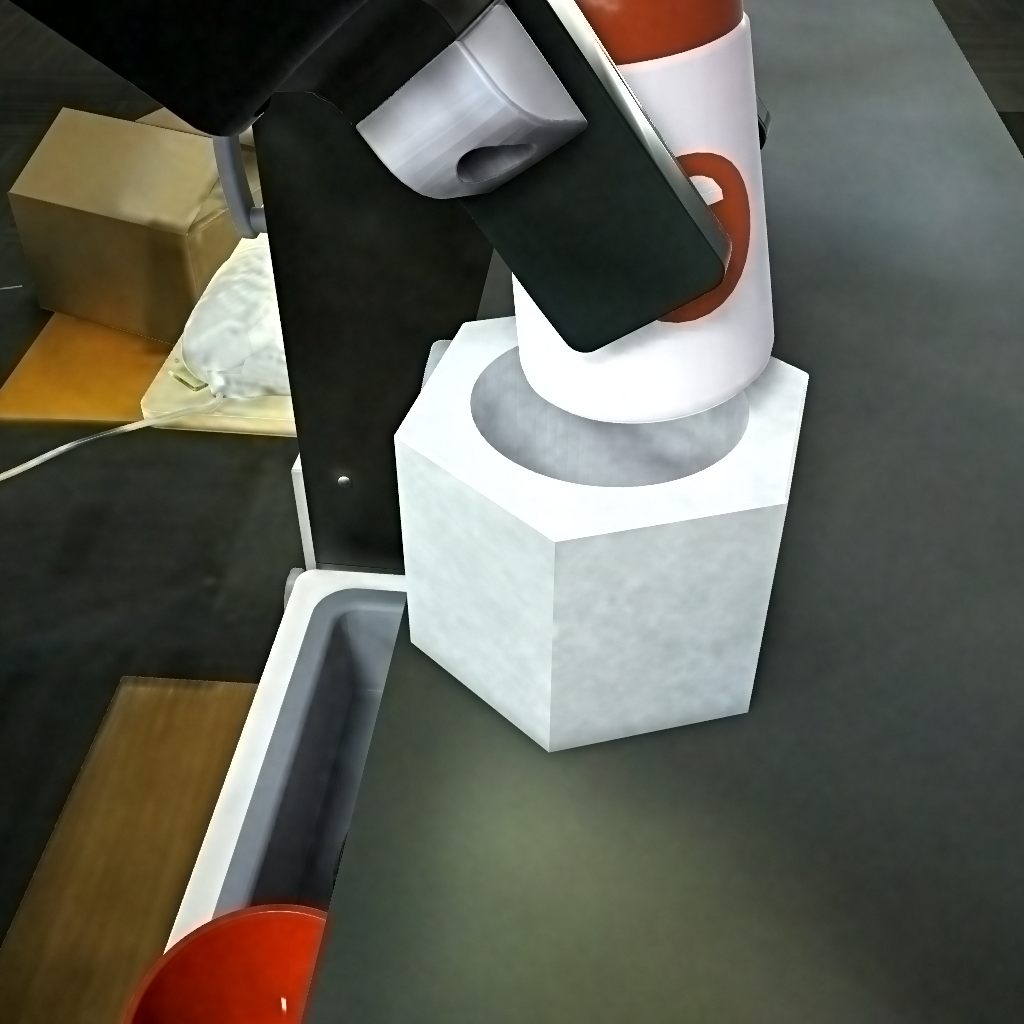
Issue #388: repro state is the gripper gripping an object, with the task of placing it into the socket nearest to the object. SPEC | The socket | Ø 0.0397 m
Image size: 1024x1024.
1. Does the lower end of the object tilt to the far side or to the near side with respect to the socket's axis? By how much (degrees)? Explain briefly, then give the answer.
If it were straight, the object would be seen about 58° from end-on
It's seen about 59° from end-on
Its rear end leans 59 - 58 = 1° to the far side, so its lower end points to the near side
Answer: 1° to the near side

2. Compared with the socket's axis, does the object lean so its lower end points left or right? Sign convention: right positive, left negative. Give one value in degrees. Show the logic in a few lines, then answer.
Lower end at (646,363)
30 mm back along its center line: (629,155)
If it were straight, that would be at (663,156)
The difference has a component of 34.2 px left
At about 8.09 px/mm, that's 34.2 / 8.09 = 4.2 mm
Its rear end leans asin(4.2 / 30) = 8° that way, so its lower end points right
Answer: 8
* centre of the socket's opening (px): (608,401)
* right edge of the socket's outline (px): (749,409)
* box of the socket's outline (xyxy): [470, 328, 748, 487]
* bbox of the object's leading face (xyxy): [529, 305, 768, 430]
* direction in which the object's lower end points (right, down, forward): [0.14, 0.79, 0.60]

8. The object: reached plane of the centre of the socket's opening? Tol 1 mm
no
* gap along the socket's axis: 6.3 mm
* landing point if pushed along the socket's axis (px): (643,400)
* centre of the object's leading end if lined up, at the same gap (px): (611,363)
